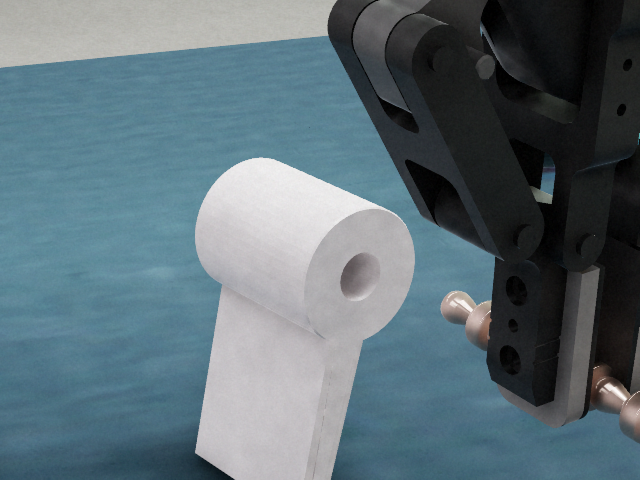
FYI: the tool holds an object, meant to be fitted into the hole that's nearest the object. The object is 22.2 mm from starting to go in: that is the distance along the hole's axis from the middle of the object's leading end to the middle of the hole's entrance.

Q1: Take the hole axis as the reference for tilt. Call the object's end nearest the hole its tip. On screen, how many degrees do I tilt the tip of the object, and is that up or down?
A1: 3°, down
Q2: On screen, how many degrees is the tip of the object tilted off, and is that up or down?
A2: 3°, up
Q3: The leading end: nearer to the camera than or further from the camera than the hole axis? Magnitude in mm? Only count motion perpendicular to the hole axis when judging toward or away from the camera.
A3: Further, 7.7 mm
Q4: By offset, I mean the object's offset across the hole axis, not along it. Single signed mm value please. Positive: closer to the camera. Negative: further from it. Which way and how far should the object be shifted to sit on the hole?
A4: 7.7
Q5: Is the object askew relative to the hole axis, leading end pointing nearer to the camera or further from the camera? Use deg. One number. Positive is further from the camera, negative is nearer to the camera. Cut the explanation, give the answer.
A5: -2
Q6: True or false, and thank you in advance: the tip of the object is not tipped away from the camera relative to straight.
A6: True
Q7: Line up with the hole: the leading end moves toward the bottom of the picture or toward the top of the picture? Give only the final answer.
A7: Down
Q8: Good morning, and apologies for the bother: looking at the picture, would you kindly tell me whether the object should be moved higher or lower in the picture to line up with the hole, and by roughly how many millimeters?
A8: Lower, by 3.6 mm
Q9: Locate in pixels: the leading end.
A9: (449, 302)
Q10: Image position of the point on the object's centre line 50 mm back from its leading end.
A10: (604, 393)
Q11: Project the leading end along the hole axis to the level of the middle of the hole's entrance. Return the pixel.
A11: (387, 273)
